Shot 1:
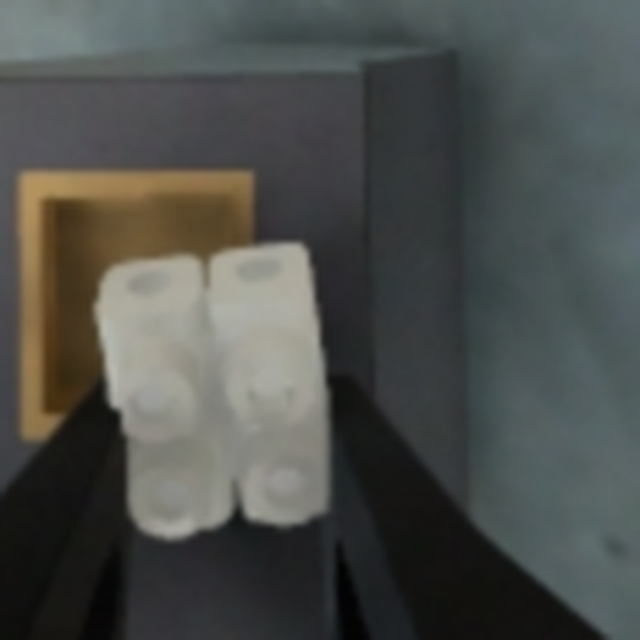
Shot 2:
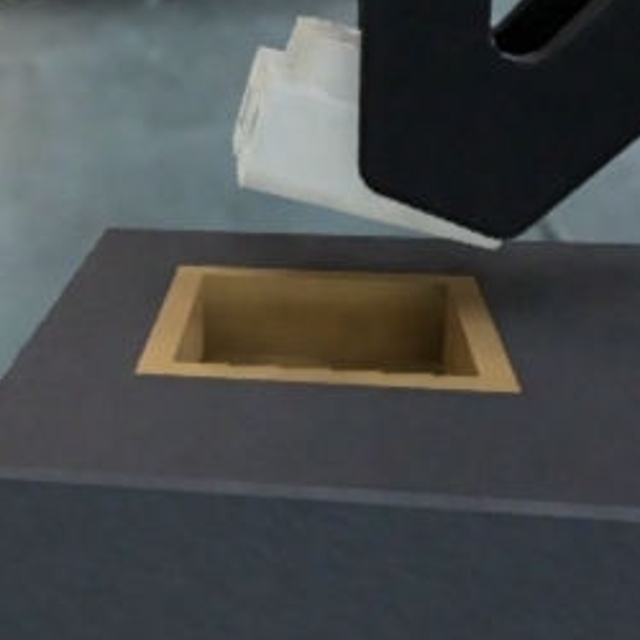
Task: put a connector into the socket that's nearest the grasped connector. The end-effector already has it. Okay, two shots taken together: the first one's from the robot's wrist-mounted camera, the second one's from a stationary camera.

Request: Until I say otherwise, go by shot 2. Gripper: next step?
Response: Tilt the connector's rear end 15° left, pivoting on its leading end. Turn it 7° clockwise, as seen from its rear end. Shift the connector 2.3 mm left and 10.1 mm closer to the camera. Then push it straight in.
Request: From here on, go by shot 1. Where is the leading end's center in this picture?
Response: x=222, y=354
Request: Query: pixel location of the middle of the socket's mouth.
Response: x=136, y=304
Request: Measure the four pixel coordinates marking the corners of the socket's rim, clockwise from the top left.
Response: x=40, y=196, x=230, y=195, x=233, y=414, x=42, y=414
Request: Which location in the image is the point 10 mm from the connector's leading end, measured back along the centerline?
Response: x=220, y=415
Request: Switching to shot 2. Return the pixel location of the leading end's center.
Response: x=352, y=191
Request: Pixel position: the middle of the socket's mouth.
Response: x=323, y=319
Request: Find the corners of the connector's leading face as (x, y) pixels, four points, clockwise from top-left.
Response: x=232, y=138, x=443, y=192, x=496, y=255, x=240, y=191
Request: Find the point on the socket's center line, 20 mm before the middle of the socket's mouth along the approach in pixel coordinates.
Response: x=329, y=103
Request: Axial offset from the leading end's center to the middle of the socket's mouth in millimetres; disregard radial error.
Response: 9.5 mm
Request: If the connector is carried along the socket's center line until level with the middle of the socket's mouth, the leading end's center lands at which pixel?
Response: x=348, y=282
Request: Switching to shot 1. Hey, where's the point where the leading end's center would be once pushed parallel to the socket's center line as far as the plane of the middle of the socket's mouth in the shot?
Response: x=224, y=326
